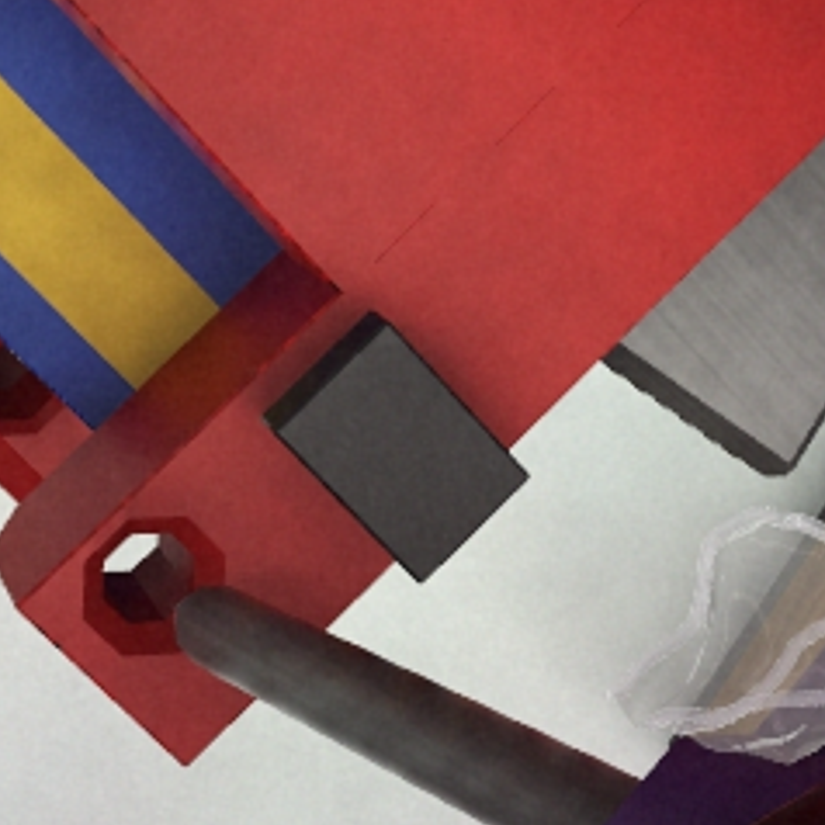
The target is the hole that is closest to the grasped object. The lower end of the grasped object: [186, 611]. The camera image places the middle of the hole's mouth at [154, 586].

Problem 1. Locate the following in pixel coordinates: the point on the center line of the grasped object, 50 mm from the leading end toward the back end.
[525, 784]
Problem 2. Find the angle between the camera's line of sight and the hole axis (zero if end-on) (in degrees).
24.6°
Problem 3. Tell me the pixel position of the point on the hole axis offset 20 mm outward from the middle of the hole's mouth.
[221, 683]
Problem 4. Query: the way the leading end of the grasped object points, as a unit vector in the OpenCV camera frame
[-0.46, -0.07, 0.88]
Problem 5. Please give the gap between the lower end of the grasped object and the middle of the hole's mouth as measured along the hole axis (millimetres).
1.8 mm
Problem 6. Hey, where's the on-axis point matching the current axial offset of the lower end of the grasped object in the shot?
[160, 594]
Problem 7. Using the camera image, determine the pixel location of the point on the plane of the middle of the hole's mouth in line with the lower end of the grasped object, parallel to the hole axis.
[180, 603]
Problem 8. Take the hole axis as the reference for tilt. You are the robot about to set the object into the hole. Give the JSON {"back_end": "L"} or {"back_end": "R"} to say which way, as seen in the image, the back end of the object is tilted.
{"back_end": "R"}
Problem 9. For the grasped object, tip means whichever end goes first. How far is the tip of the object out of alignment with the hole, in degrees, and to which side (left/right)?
9.9 degrees, left
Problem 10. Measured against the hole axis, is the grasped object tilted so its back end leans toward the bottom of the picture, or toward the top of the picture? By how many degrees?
Up, 7.1°
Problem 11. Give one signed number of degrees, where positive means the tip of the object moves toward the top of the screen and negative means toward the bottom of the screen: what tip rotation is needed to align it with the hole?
7.1
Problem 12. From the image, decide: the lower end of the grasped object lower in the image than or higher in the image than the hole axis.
Lower
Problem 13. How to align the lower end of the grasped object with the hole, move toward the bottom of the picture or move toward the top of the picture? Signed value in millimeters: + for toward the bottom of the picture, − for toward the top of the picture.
-1.6
